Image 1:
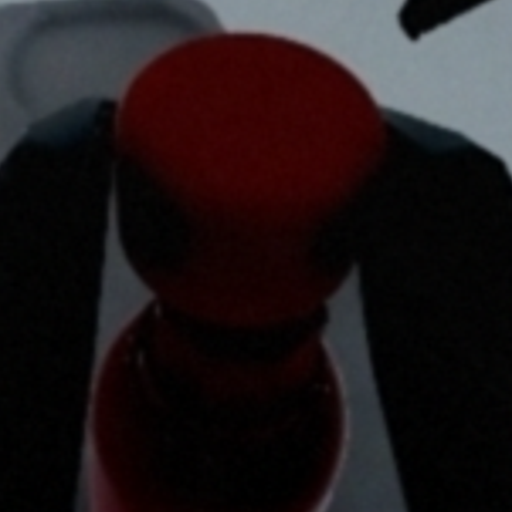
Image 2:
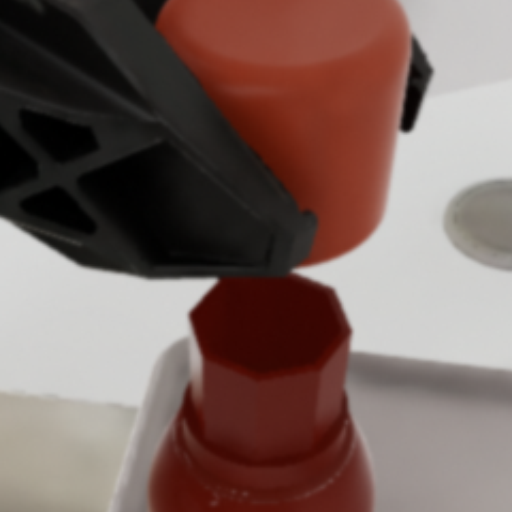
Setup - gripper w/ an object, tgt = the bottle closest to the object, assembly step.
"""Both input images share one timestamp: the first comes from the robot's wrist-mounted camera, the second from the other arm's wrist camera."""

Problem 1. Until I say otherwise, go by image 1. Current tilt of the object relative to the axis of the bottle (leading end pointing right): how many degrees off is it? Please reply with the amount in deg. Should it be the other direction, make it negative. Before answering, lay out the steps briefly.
Leading end at [237, 221]
20 mm back along its center line: [252, 109]
If it were straight, that would be at [256, 107]
The difference has a component of 3.4 px left
At about 9.06 px/mm, that's 3.4 / 9.06 = 0.4 mm
Its back end leans asin(0.4 / 20) = 1° that way, so its leading end points right
=> +1
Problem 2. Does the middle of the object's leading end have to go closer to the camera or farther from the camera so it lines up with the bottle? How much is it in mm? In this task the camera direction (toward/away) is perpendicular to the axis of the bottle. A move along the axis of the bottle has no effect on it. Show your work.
Image 1: leading end at [237, 221], bottle at [243, 283]
Image 2: leading end at [274, 199], bottle at [270, 323]
Let g be the gap along the axis, d the offset away from image 1's camera, and s the offset to the right in image 1
s ≈ -2.3 mm
In image 1 it looks 7.4 mm out along the axis: 0.58 g + 0.82 d + 0.01 s = 7.4
In image 2 it looks 14.6 mm out along the axis: 0.8 g - 0.37 d - 0.47 s = 14.6
Solving: g = 15.9 mm, d = -2.2 mm
=> 2.2 mm farther
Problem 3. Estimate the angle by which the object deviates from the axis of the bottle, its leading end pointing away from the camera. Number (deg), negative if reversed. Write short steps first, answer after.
Leading end at [237, 221]
20 mm back along its center line: [252, 109]
If it were straight, that would be at [256, 107]
The difference has a component of 2.2 px closer to the camera
At about 6.11 px/mm, that's 2.2 / 6.11 = 0.4 mm
Its back end leans asin(0.4 / 20) = 1° that way, so its leading end points farther from the camera
=> +1
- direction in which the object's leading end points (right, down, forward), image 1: [-0.04, 0.75, 0.66]
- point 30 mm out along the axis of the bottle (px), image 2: [282, 92]
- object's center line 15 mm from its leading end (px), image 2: [280, 66]
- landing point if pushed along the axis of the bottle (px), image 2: [269, 308]
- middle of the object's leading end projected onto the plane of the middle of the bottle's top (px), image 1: [224, 292]
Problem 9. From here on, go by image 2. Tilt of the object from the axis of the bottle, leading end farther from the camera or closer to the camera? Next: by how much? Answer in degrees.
1° closer
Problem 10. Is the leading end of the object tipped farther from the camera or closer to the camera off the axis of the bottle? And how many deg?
1° closer
